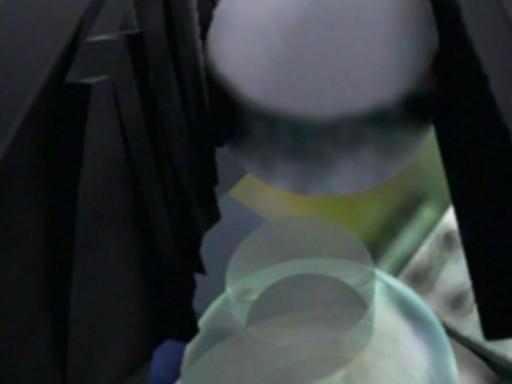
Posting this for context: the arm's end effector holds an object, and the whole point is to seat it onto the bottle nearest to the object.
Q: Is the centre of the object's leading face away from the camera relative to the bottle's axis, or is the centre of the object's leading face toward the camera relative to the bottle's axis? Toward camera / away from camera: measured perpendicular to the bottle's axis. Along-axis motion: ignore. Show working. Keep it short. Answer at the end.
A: Leading end at (325, 110), bottle at (300, 278)
Gap along the axis ≈ 30.1 mm
Pushed straight on, it lands at (333, 237)
Its miss has a component of 38.0 px away from the camera
Scale that way ≈ 5.87 px/mm
Offset = 38.0 / 5.87 = 6.5 mm
So: Away
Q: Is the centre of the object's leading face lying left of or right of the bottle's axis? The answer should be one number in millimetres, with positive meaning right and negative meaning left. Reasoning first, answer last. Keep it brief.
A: Leading end at (325, 110), bottle at (300, 278)
Gap along the axis ≈ 30.1 mm
Pushed straight on, it lands at (333, 237)
Its miss has a component of 37.9 px right
Scale that way ≈ 6.77 px/mm
Offset = 37.9 / 6.77 = 5.6 mm
So: 5.6
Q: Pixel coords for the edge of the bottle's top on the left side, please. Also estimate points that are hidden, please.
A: (224, 284)
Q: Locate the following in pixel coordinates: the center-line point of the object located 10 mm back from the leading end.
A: (323, 52)
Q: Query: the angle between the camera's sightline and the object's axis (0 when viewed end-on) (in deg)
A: 39
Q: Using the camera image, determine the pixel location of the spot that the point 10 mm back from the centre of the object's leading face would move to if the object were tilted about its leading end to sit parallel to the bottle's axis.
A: (322, 50)
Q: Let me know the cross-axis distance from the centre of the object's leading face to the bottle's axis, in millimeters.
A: 8.6
